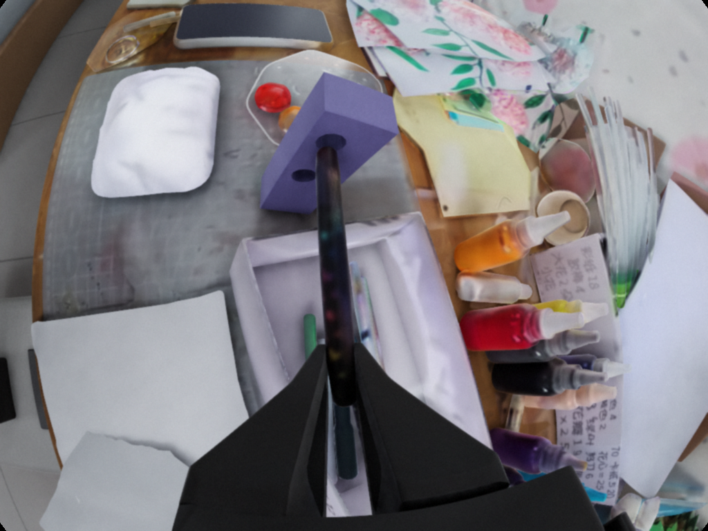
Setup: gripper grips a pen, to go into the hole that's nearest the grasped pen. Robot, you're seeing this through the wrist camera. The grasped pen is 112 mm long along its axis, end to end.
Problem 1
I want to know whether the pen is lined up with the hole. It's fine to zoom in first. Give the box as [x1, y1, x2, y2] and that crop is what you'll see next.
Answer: [270, 100, 410, 240]
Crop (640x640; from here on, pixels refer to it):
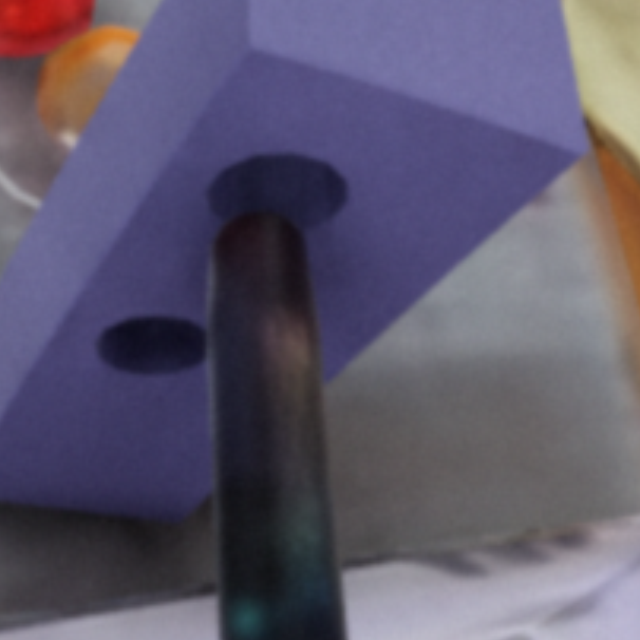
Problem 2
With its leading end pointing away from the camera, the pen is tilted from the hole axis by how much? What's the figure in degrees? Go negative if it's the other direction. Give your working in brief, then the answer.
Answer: Leading end at [257, 225]
30 mm back along its center line: [273, 490]
If it were straight, that would be at [267, 490]
The difference has a component of 0.3 px closer to the camera
At about 4.34 px/mm, that's 0.3 / 4.34 = 0.1 mm
Its tail end leans asin(0.1 / 30) = 0° that way
So: 0
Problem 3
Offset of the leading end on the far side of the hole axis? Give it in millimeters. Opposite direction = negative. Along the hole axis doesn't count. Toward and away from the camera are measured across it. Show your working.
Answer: Leading end at [257, 225], hole at [277, 195]
Gap along the axis ≈ 0.5 mm
Pushed straight in, it lands at [257, 221]
Its miss has a component of 25.0 px farther from the camera
Scale that way ≈ 5.65 px/mm
Offset = 25.0 / 5.65 = 4.4 mm
So: 4.4
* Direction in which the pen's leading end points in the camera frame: [-0.09, -0.97, 0.22]
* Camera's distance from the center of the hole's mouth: 14.0 cm
